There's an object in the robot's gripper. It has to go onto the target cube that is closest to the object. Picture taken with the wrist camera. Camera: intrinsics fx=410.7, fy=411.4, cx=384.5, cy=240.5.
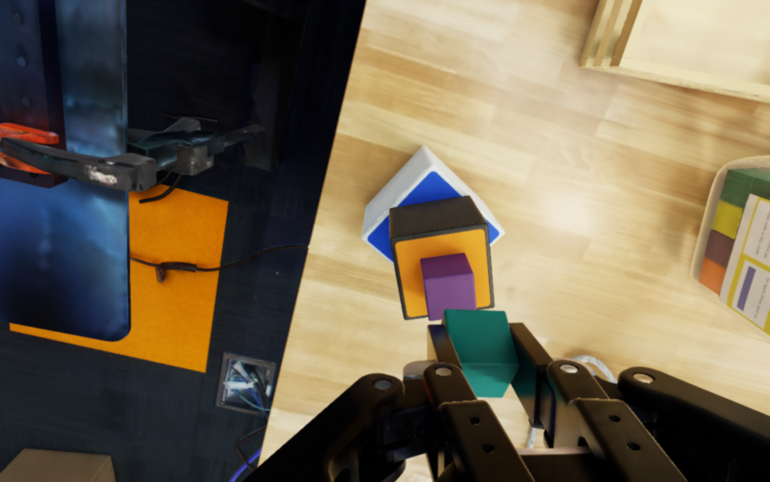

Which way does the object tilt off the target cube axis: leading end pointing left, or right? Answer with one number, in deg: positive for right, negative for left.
5.9
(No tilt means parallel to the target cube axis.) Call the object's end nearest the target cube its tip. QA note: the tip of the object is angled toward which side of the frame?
Right
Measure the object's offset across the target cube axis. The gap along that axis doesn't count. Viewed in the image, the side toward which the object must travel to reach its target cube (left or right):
Left
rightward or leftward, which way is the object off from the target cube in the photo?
rightward
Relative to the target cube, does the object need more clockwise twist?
No.
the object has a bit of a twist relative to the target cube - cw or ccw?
cw
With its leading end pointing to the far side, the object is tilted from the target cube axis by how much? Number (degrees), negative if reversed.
-19.2
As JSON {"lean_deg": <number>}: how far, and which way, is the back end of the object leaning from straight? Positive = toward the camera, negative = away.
{"lean_deg": -19.2}
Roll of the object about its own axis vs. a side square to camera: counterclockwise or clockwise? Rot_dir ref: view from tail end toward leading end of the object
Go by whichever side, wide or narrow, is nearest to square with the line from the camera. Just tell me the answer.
clockwise
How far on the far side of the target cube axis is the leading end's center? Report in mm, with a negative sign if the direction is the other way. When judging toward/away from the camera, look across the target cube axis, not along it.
-5
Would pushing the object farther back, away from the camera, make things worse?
No
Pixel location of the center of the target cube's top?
x=450, y=298
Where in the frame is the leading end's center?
x=469, y=327
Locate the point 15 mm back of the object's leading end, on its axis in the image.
x=474, y=358
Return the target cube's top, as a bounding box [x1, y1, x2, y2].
[423, 272, 477, 322]
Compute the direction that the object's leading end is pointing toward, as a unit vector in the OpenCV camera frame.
[0.00, -0.68, 0.73]
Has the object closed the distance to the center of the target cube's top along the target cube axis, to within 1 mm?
no
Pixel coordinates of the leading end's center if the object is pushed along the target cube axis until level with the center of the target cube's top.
x=456, y=288
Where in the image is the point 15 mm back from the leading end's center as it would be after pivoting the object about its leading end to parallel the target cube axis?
x=476, y=349
